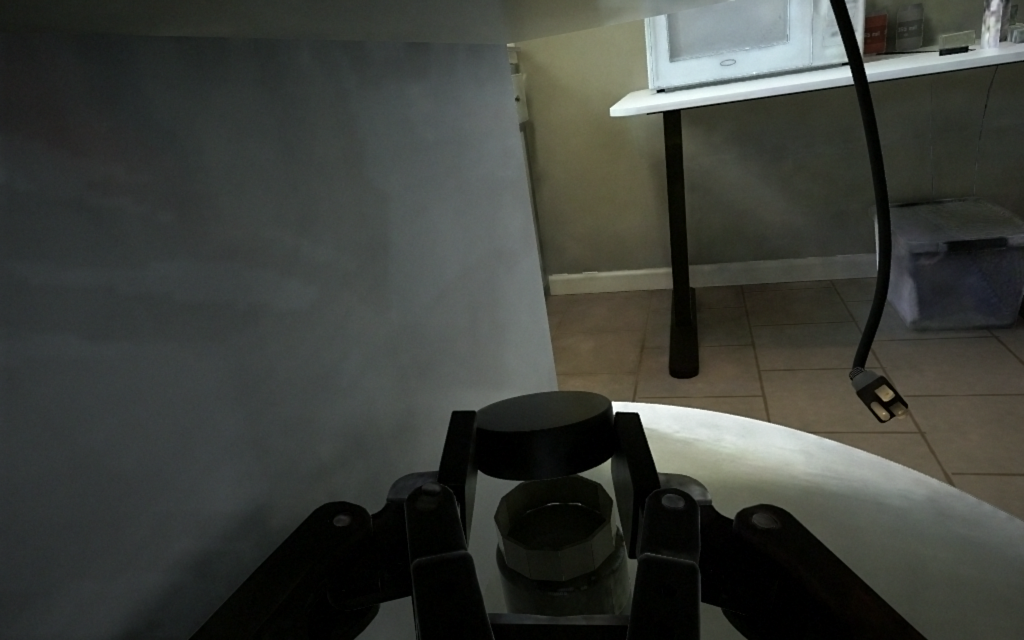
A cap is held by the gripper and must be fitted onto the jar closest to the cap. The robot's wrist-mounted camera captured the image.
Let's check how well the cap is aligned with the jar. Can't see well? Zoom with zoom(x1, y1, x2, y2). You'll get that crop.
zoom(430, 350, 680, 600)
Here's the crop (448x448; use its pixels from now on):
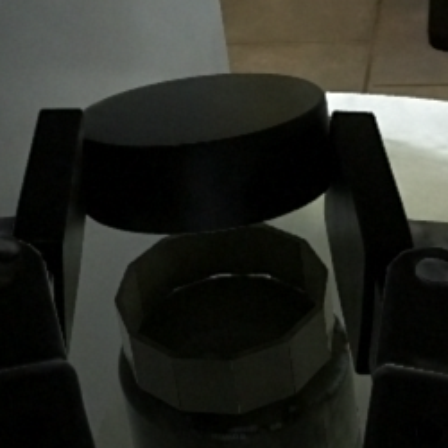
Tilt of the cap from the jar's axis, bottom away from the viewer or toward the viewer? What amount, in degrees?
toward, 14 degrees
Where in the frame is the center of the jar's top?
(220, 285)
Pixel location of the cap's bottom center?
(207, 186)
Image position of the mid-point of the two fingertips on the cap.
(202, 155)
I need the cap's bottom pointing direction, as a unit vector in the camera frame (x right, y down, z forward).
[0.14, 0.98, 0.12]
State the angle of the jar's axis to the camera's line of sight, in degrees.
52 degrees
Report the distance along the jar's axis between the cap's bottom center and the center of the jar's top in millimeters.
21 mm
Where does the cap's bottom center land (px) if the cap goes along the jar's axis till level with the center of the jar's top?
(222, 285)
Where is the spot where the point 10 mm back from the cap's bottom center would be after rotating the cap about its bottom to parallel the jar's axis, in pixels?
(199, 136)
